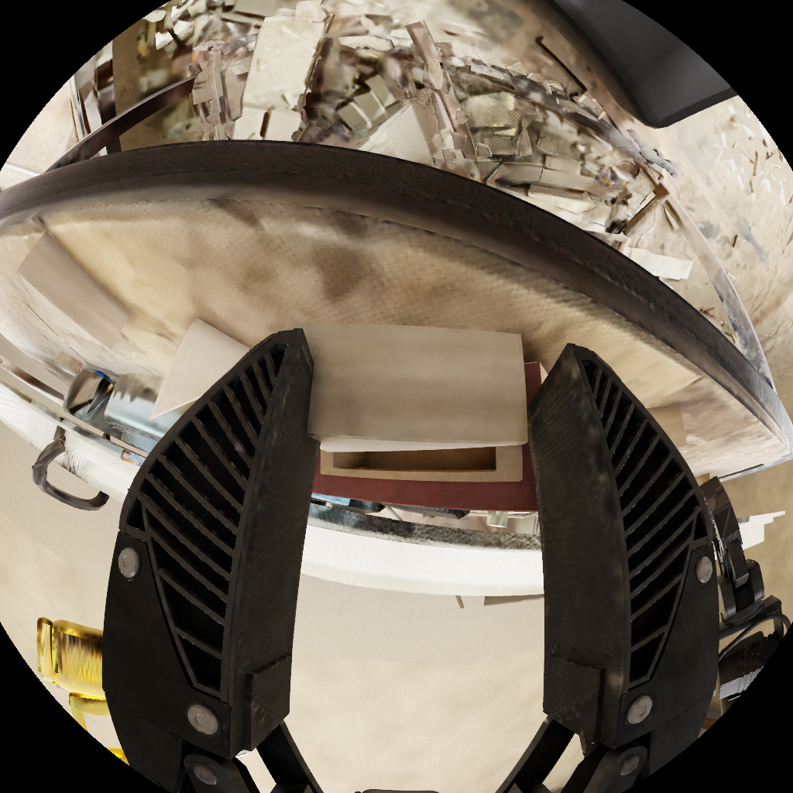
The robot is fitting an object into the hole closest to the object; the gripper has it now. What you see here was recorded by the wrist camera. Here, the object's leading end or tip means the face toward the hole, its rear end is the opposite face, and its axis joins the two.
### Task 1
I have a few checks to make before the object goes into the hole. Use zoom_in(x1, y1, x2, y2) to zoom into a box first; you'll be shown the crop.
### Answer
zoom_in(210, 200, 660, 650)
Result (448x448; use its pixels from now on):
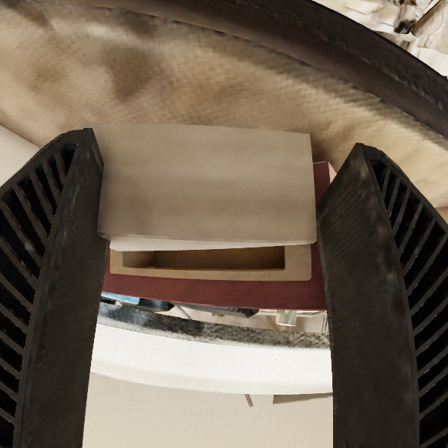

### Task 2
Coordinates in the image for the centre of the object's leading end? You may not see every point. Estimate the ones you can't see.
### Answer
x=191, y=206

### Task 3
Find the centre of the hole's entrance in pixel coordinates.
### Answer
x=190, y=234

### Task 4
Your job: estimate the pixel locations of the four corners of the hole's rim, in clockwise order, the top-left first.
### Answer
x=124, y=208, x=282, y=187, x=285, y=270, x=122, y=267

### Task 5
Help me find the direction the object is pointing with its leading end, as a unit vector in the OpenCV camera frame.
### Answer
[0.70, 0.21, 0.69]

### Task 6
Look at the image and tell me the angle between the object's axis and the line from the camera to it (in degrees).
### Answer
45.2°

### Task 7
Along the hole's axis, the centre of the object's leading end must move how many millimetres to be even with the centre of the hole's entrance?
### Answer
27.9 mm

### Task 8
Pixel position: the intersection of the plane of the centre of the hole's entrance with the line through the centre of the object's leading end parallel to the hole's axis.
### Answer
x=236, y=217

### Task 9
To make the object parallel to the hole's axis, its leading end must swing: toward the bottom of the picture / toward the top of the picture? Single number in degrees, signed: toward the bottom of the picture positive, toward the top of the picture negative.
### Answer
-1.3

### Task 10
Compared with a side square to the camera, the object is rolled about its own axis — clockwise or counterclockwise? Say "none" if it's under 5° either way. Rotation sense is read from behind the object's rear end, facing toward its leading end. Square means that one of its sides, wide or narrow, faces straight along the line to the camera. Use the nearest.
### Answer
counterclockwise

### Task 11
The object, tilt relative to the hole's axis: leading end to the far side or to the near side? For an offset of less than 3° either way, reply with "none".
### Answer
near side

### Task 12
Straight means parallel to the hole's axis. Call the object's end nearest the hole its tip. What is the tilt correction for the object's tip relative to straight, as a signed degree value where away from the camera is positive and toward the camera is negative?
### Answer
+9.5°

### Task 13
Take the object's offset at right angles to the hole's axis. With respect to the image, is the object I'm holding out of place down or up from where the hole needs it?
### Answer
up

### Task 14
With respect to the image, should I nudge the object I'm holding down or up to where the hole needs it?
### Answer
down

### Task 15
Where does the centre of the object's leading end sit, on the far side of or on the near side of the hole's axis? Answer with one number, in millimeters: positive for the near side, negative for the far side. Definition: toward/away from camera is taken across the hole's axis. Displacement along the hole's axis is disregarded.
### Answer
18.3

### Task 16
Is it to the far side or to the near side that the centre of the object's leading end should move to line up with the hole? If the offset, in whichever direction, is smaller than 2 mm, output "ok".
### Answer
far side

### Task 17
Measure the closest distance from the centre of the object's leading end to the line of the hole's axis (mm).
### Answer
20.4 mm
